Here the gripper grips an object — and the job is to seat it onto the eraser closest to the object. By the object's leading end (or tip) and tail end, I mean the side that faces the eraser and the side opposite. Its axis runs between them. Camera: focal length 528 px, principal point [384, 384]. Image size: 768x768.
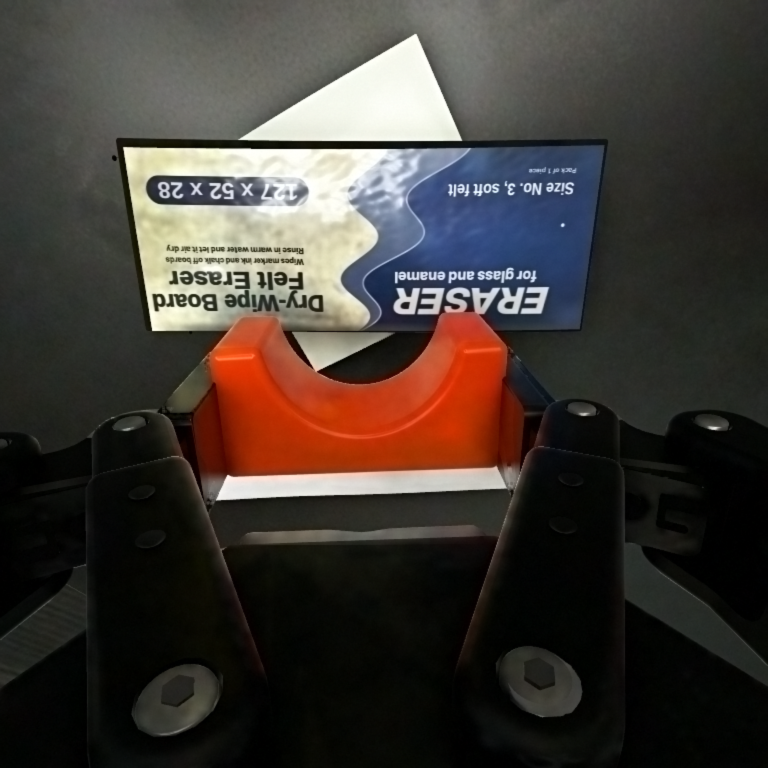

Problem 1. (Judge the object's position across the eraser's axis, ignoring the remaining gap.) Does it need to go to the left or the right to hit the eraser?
right

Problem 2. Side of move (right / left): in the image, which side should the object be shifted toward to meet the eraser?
Right

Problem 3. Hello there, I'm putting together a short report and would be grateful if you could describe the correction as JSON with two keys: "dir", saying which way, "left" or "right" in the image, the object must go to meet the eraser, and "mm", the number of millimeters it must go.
{"dir": "right", "mm": 0.6}

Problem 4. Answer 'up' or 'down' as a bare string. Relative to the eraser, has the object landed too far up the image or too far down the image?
down
